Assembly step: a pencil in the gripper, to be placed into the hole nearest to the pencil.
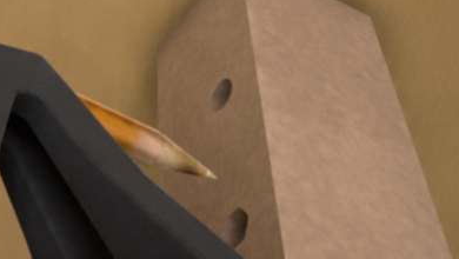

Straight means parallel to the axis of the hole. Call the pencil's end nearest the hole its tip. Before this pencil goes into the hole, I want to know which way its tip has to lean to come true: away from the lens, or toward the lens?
Away from the lens
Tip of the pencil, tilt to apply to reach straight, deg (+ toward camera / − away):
-2°
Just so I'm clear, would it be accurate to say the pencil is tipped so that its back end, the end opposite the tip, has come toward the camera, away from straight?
No
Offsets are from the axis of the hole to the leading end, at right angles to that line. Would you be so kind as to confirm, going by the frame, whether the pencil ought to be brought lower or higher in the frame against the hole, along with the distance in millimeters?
Lower, 8.0 mm
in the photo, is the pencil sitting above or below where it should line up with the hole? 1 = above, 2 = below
1
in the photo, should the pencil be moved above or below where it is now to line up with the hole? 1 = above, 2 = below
2
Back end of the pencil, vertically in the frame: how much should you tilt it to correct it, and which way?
2°, down
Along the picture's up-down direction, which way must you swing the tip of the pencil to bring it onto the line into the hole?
Upward
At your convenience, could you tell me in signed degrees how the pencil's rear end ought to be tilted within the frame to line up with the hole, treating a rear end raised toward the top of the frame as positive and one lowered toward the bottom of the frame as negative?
-2°
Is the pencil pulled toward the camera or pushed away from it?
pulled
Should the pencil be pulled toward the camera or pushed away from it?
pushed
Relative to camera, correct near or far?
Far
